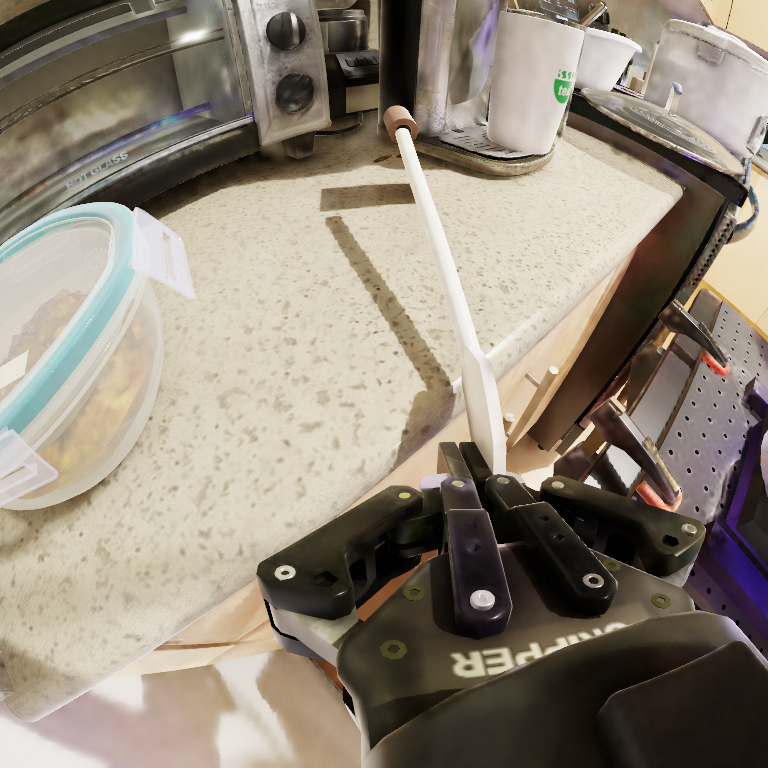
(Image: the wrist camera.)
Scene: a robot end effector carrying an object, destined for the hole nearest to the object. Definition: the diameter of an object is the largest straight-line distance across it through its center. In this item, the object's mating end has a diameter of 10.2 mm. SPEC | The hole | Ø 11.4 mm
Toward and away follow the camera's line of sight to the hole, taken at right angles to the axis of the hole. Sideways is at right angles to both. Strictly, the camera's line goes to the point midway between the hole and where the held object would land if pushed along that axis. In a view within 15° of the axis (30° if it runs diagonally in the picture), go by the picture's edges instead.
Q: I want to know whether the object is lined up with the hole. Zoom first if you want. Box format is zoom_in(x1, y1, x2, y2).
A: zoom_in(350, 80, 450, 180)
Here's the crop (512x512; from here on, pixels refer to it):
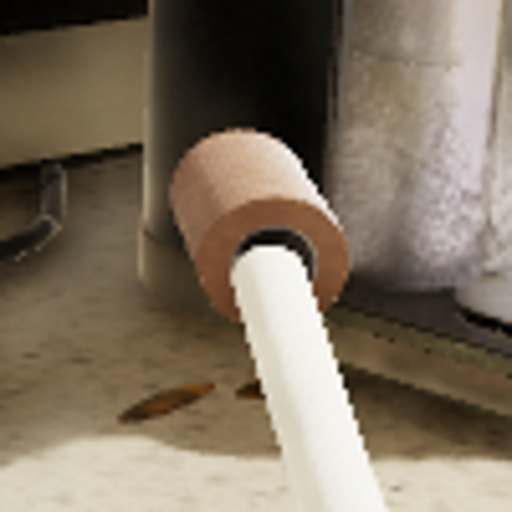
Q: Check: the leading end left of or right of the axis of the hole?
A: Left
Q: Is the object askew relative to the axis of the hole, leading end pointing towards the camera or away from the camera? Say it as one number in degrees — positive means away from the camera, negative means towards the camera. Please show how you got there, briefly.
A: If it were straight, the object would be seen about 20° from end-on
It's seen about 36° from end-on
Its rear end leans 36 - 20 = 16° away from the camera, so its leading end points towards the camera
Final answer: -16
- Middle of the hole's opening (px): (274, 264)
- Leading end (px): (266, 269)
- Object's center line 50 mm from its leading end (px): (326, 491)
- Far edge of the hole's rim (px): (290, 296)
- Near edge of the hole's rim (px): (258, 231)
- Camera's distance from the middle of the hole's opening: 30.1 cm
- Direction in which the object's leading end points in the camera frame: [-0.12, -0.94, 0.31]
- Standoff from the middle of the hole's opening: 10.0 mm
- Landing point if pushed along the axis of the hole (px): (256, 249)
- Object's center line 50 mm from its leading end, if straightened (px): (325, 394)
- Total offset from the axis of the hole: 3.6 mm
